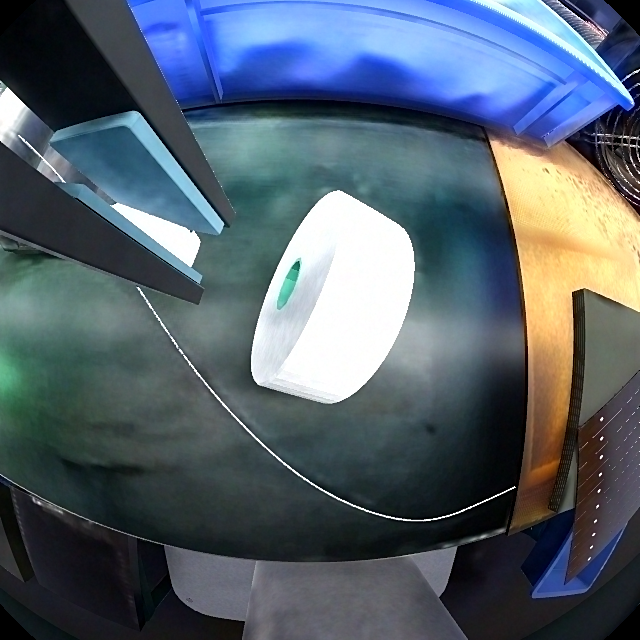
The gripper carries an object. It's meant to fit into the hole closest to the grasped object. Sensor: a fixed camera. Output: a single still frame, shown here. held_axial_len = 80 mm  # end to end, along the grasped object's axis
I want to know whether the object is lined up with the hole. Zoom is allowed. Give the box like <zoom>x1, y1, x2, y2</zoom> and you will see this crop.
<zoom>70, 150, 310, 390</zoom>
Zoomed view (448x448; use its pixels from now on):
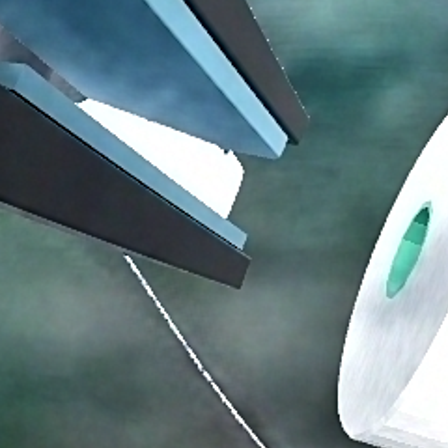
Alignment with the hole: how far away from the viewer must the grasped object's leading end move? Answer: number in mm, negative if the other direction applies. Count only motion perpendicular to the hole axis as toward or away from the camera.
1.9
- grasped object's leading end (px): (231, 197)
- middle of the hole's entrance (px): (408, 249)
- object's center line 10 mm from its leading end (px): (168, 173)
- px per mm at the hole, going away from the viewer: 1.5
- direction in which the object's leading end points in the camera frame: [0.88, 0.33, 0.35]
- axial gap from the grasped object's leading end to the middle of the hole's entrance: 26.9 mm
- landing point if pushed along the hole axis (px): (404, 266)
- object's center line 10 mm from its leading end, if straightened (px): (168, 172)
